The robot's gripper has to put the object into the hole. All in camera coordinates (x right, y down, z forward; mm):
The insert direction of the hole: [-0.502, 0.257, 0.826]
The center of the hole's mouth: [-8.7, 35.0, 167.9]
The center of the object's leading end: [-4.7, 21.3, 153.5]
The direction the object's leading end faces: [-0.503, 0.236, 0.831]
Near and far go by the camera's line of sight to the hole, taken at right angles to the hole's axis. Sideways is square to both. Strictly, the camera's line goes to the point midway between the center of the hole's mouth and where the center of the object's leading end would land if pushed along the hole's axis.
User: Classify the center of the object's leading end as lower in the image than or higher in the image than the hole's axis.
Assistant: Higher
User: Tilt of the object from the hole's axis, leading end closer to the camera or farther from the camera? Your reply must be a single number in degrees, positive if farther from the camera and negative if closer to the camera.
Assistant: 0
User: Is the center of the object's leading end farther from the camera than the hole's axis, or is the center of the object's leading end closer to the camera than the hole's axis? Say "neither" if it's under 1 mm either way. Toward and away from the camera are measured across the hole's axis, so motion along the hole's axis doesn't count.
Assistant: Closer
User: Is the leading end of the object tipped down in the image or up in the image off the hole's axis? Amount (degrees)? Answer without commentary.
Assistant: Up, 1°
